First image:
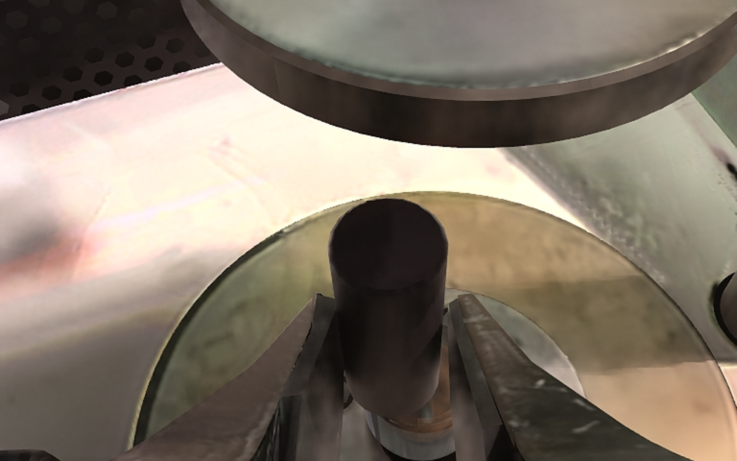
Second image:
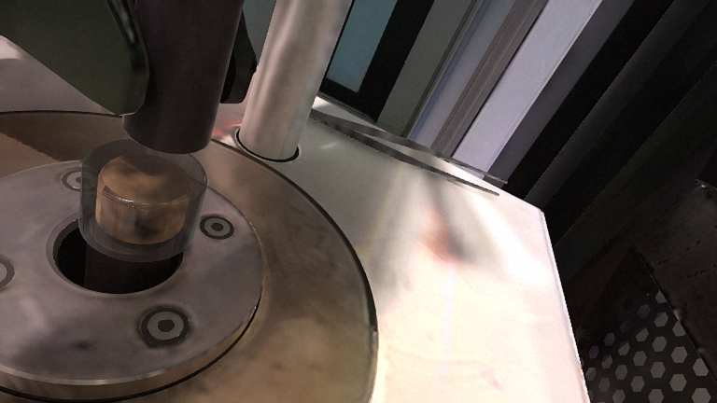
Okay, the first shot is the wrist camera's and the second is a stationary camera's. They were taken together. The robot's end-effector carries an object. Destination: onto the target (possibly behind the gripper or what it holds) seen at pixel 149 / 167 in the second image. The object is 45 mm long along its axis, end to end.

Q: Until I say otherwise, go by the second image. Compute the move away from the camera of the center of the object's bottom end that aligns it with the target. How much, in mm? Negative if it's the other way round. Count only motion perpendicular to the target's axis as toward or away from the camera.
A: -6.4

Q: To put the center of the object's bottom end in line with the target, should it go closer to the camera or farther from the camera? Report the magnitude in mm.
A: Closer, 6.4 mm

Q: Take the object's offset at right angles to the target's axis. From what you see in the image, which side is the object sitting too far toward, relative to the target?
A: The right

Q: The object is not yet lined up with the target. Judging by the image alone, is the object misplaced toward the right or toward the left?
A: Toward the right
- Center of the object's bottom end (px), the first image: x=392, y=374
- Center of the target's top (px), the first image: x=422, y=371
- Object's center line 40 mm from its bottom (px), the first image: x=388, y=260
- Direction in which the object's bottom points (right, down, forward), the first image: [0.04, 0.58, 0.81]
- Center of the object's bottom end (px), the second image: x=168, y=131
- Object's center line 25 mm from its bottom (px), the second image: x=187, y=21
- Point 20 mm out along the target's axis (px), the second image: x=162, y=84
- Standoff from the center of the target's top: 5.8 mm
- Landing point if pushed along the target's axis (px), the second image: x=164, y=153
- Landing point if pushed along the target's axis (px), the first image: x=392, y=387

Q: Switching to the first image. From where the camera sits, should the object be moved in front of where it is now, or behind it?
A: behind

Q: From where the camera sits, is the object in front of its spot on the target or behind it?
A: in front
